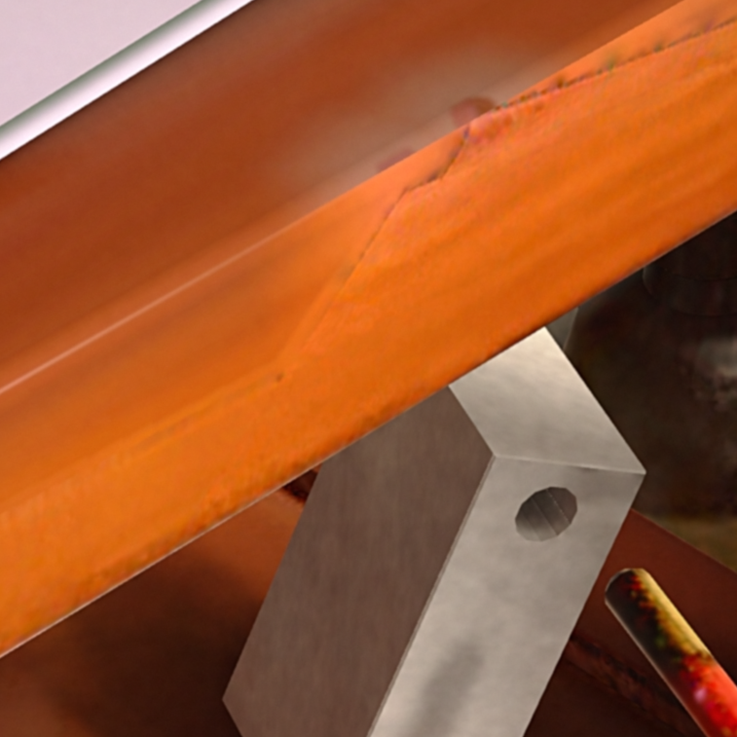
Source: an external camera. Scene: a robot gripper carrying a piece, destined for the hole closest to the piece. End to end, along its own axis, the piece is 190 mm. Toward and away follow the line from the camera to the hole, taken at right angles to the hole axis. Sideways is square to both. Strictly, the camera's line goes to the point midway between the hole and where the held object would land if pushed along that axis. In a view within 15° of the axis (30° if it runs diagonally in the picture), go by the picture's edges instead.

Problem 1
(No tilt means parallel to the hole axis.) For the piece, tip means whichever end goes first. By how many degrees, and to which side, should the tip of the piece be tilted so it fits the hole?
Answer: 3° to the right

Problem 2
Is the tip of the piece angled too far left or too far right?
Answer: Too far left

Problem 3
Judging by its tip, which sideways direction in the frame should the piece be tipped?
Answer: Right

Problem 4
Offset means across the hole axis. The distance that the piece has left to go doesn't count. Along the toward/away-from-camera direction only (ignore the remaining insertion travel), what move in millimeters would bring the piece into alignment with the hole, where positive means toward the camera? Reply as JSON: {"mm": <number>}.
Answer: {"mm": -0.8}

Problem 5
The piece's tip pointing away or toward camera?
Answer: toward

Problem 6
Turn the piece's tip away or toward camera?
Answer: away

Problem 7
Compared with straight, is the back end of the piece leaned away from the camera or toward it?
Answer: Away from the camera

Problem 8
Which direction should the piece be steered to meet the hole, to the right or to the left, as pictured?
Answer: It should be steered to the left.

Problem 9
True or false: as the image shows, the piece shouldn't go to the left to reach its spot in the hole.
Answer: False
